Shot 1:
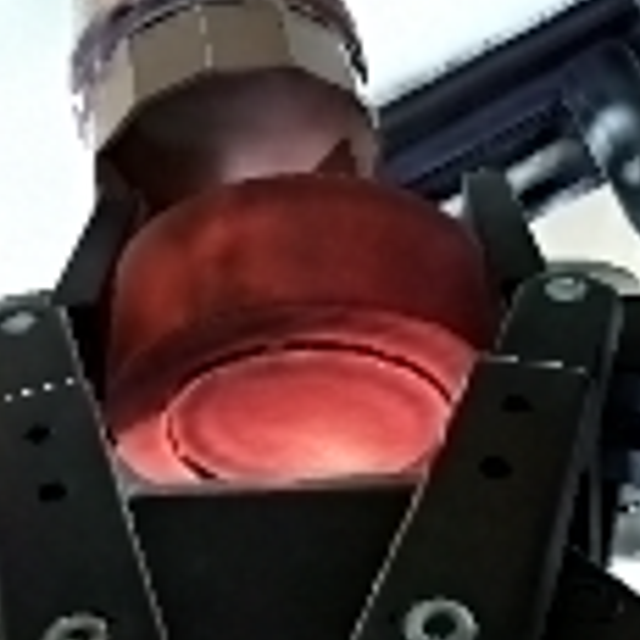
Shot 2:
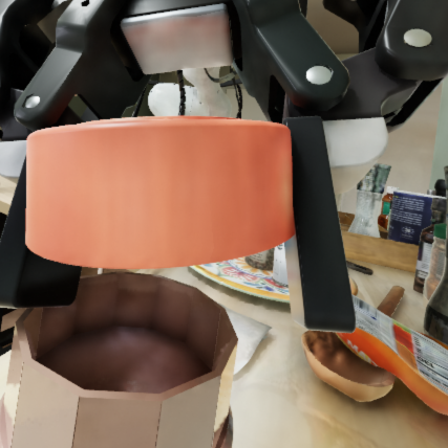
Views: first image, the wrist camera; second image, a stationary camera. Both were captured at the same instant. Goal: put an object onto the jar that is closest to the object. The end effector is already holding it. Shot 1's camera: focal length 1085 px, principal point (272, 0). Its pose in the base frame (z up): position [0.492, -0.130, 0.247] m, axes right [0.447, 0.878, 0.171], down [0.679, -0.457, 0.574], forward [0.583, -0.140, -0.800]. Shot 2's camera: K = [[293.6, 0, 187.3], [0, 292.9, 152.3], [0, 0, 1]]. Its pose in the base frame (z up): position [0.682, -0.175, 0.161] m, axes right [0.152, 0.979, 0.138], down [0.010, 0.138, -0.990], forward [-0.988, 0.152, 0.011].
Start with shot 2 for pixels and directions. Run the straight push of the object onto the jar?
No. Swing the object's rear end 9.9° to the right, pivoting on its leading end. Shift the object 0.45 cm to the left and 0.40 cm further from the camera. Then slide it straight on.
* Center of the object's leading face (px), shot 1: (302, 299)
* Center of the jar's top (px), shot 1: (239, 180)
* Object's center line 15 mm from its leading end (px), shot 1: (305, 392)
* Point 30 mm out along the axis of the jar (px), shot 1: (271, 331)
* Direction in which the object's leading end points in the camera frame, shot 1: [-0.01, -0.63, 0.78]
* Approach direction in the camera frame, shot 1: [-0.17, -0.57, 0.80]
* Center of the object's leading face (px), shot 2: (166, 221)
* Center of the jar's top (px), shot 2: (133, 314)
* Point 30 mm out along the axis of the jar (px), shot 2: (151, 188)
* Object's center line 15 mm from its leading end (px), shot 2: (163, 154)
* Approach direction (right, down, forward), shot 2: [-0.14, 0.99, -0.01]
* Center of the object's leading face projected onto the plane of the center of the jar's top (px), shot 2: (151, 326)
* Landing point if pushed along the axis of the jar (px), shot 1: (274, 184)
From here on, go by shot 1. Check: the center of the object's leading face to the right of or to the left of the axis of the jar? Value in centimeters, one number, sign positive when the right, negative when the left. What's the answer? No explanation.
0.53
